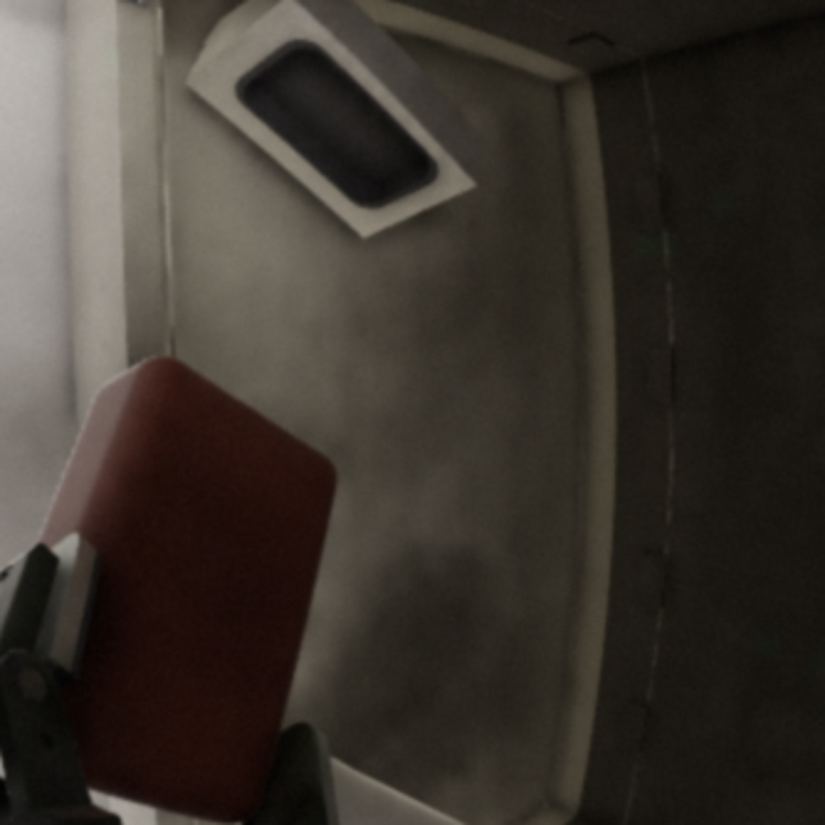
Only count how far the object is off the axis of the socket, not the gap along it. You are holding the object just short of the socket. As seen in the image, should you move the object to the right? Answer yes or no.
Yes
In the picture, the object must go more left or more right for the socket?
More right
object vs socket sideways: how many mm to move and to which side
4 mm, right
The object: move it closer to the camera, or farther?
Closer
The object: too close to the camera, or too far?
Too far
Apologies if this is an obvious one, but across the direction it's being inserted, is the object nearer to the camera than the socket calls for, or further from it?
further
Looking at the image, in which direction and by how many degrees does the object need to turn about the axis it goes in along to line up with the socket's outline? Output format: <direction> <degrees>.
clockwise 2
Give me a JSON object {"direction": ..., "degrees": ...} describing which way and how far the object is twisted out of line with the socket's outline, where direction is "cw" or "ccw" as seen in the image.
{"direction": "ccw", "degrees": 2}
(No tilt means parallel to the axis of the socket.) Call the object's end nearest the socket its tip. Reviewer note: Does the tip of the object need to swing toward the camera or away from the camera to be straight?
The tip needs to swing 3° toward the camera.
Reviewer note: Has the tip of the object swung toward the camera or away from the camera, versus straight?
The tip has swung 3° away from the camera.
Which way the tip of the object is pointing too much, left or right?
It points too much to the left.
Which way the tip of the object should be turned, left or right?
It should be turned to the right.
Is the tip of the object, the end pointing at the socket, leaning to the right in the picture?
No
